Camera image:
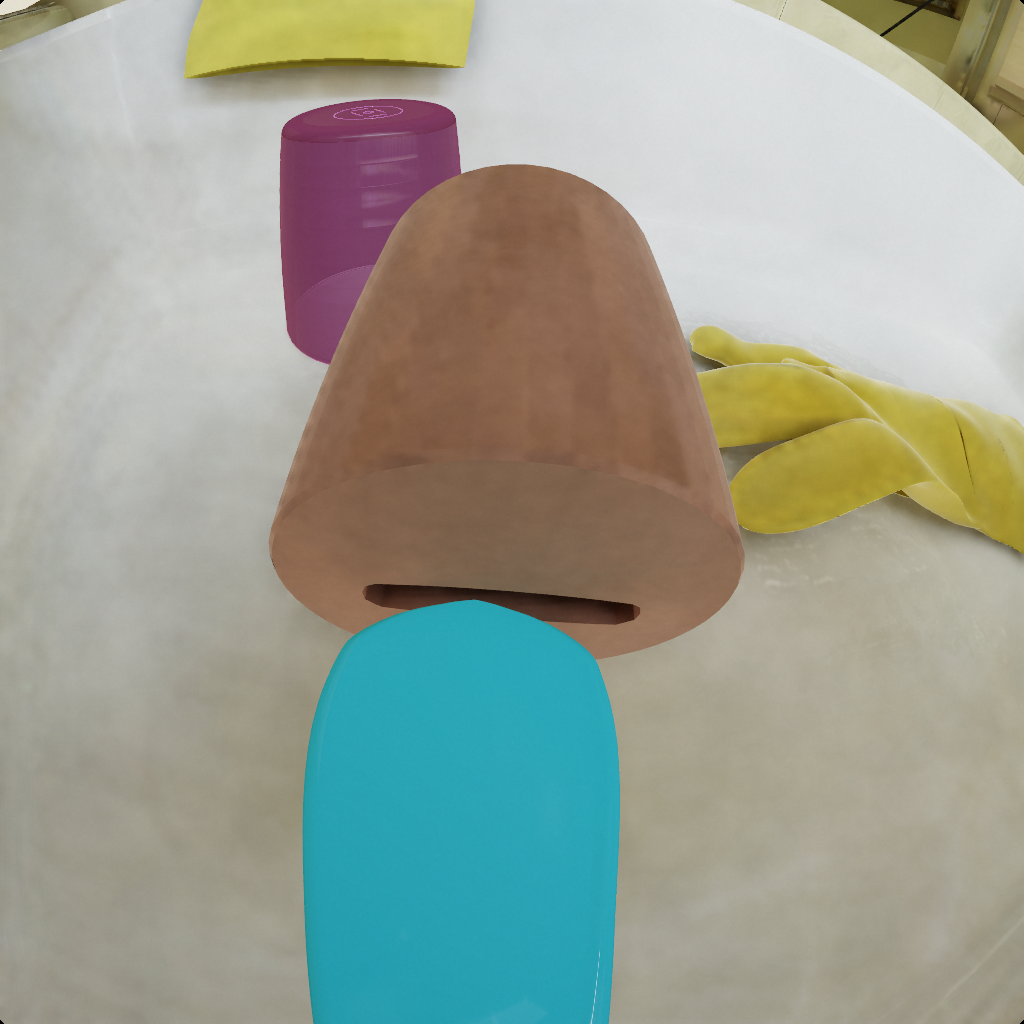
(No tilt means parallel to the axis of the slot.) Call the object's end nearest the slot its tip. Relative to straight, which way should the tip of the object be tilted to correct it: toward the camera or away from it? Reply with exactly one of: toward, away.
toward

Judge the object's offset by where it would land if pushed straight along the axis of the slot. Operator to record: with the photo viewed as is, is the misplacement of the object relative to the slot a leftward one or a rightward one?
Leftward

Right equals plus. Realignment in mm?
3 mm

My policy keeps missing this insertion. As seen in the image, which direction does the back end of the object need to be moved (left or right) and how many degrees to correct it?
Left, 2 degrees

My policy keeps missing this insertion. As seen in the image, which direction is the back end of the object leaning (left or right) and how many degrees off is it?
Right, 2 degrees
